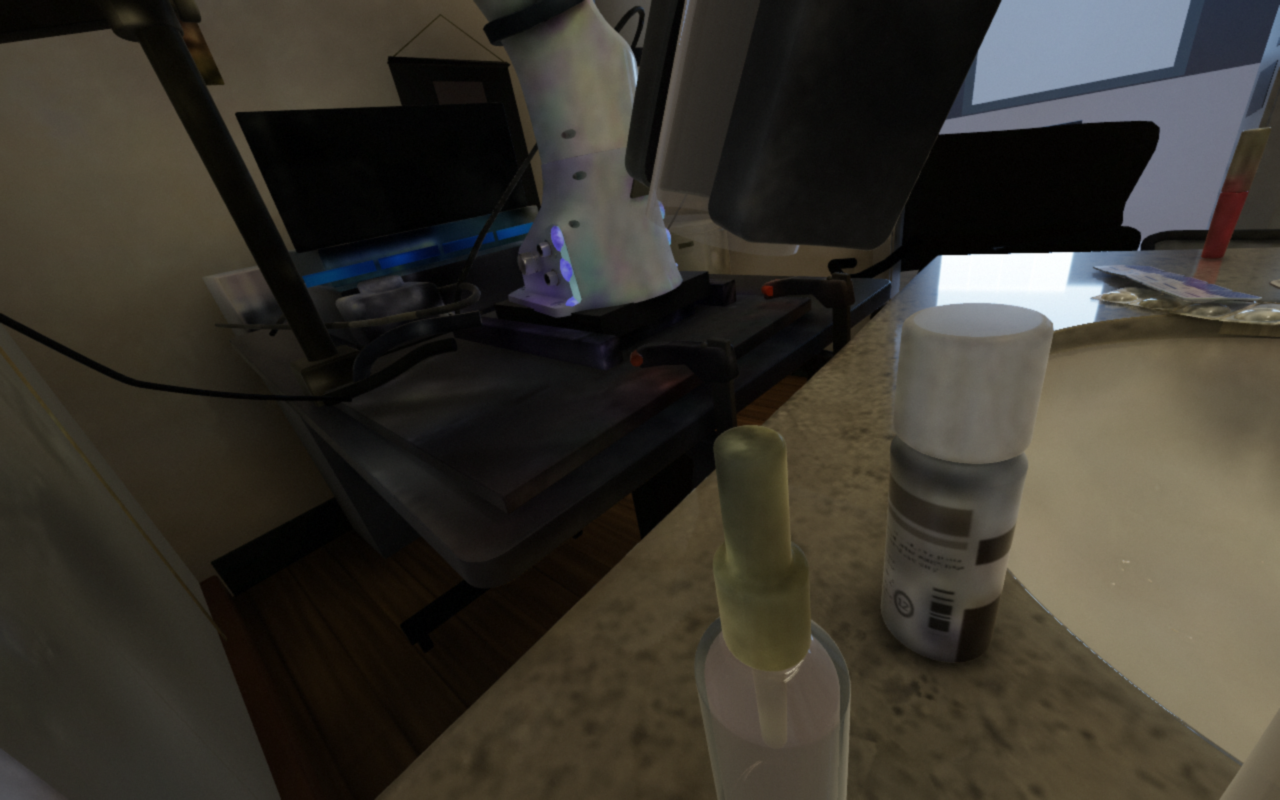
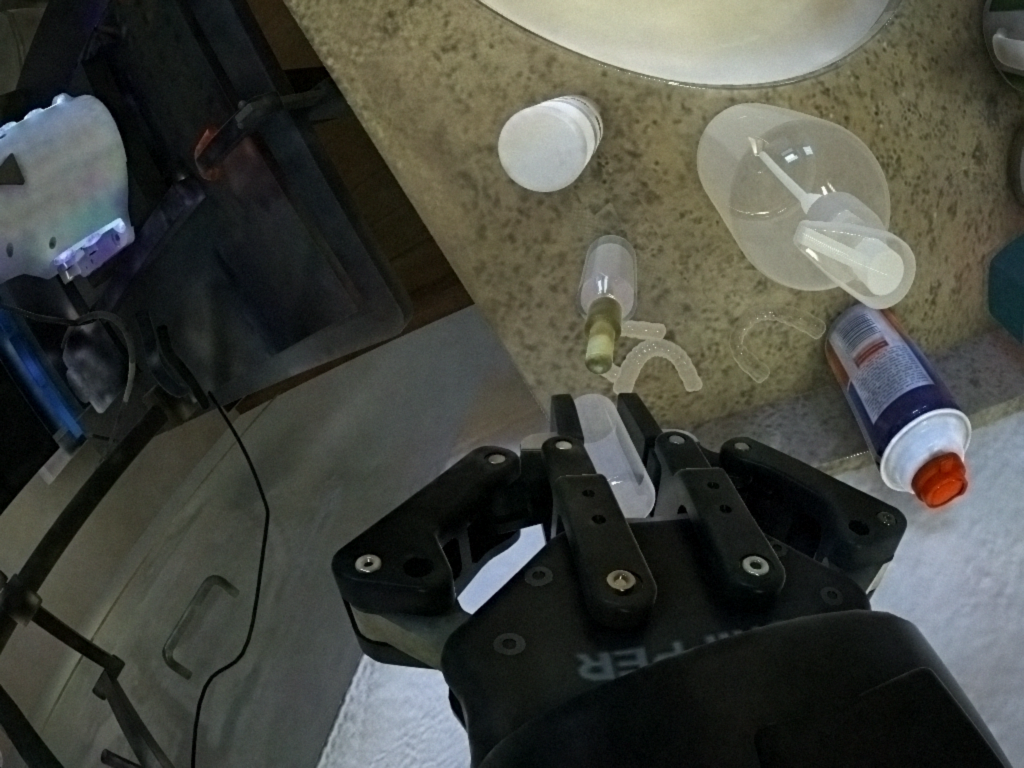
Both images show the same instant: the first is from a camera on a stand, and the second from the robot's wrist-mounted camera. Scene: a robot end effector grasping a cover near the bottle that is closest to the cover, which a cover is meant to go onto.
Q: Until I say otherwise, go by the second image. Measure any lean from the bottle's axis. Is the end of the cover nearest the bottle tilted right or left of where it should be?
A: left

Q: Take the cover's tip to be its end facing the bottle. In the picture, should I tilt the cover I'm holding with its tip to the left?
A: No
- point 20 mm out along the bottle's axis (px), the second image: [594, 392]

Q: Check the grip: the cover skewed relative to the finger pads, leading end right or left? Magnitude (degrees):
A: 1 deg left

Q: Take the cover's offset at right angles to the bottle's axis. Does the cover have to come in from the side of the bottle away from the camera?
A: Yes

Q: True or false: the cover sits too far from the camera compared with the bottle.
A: True
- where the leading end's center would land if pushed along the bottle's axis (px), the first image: [740, 443]
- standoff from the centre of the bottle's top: 3.4 cm
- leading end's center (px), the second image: [590, 419]
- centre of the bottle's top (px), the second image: [598, 364]
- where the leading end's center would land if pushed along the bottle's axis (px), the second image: [598, 367]
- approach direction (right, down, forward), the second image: [0.23, -0.60, 0.77]

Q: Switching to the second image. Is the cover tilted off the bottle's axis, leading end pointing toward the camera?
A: no
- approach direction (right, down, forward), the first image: [0.16, 0.89, 0.42]
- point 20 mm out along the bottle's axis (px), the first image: [739, 326]
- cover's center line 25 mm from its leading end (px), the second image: [602, 451]
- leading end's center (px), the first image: [721, 229]
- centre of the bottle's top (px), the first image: [748, 440]

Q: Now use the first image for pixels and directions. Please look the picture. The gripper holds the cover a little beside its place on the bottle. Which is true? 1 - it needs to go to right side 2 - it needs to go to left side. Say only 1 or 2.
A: 1
